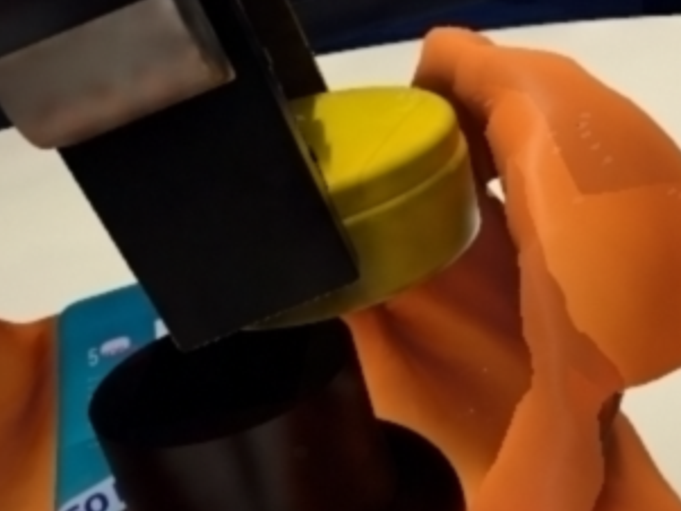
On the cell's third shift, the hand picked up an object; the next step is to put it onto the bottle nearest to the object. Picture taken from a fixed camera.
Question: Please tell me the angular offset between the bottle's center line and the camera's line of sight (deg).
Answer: 64
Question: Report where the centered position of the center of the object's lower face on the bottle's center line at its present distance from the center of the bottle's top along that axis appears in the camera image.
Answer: (202, 311)
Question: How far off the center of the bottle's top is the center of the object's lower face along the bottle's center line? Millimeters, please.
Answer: 8.1 mm
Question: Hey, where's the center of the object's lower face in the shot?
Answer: (327, 249)
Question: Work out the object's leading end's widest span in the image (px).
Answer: 316
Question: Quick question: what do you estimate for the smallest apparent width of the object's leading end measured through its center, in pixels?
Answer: 120
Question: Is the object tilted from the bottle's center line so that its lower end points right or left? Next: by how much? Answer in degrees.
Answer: 1 degree right
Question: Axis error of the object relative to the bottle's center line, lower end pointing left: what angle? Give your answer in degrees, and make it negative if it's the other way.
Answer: -1
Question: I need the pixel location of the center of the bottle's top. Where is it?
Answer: (222, 369)
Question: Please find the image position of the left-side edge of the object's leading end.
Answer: (173, 297)
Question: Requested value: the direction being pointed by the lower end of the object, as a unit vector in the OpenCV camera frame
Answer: [0.20, 0.86, 0.47]
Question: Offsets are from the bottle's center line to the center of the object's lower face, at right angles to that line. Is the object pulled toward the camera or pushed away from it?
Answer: pushed
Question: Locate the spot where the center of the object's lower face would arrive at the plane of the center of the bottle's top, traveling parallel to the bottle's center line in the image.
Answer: (342, 305)
